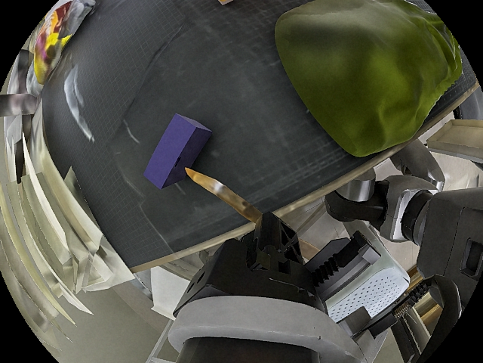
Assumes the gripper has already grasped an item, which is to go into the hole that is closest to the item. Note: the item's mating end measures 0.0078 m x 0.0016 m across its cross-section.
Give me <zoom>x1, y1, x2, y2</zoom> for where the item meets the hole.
<zoom>150, 110, 250, 210</zoom>
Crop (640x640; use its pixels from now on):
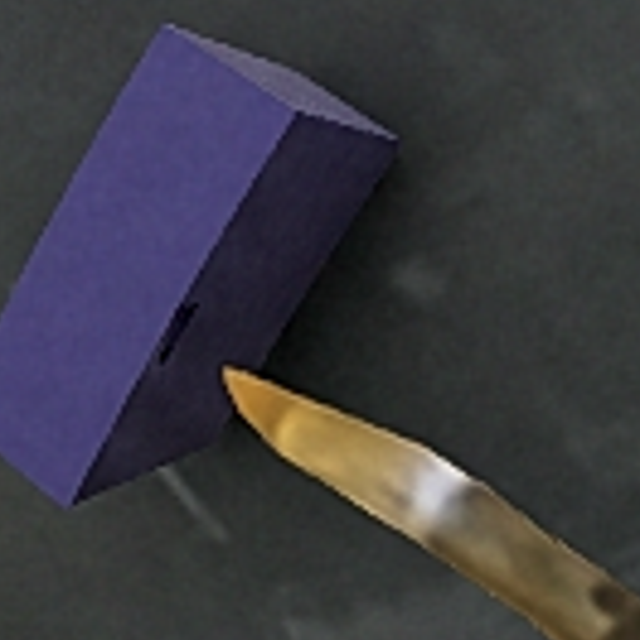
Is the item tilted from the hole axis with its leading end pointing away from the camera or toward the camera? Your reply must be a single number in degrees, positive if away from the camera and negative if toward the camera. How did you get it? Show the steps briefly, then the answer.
If it were straight, the item would be seen about 74° from end-on
It's seen about 75° from end-on
Its tail end leans 75 - 74 = 1° away from the camera, so its leading end points toward the camera
Answer: -1
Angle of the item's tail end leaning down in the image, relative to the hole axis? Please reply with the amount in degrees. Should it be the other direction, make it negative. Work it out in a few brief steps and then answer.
Leading end at [221, 370]
50 mm back along its center line: [533, 593]
If it were straight, that would be at [532, 595]
The difference has a component of 2.3 px up in the image
At about 7.78 px/mm, that's 2.3 / 7.78 = 0.3 mm
Its tail end leans asin(0.3 / 50) = 0° that way
Answer: 0
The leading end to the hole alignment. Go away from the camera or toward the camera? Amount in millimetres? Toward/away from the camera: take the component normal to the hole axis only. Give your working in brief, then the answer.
Leading end at [221, 370], hole at [176, 334]
Gap along the axis ≈ 8.9 mm
Pushed straight in, it lands at [171, 333]
Its miss has a component of 4.7 px toward the camera
Scale that way ≈ 2.45 px/mm
Offset = 4.7 / 2.45 = 1.9 mm
Answer: Away, 1.9 mm
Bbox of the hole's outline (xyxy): [156, 303, 197, 363]
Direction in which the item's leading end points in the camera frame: [-0.81, -0.58, -0.04]
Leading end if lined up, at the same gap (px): [226, 371]
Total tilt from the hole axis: 1 degree
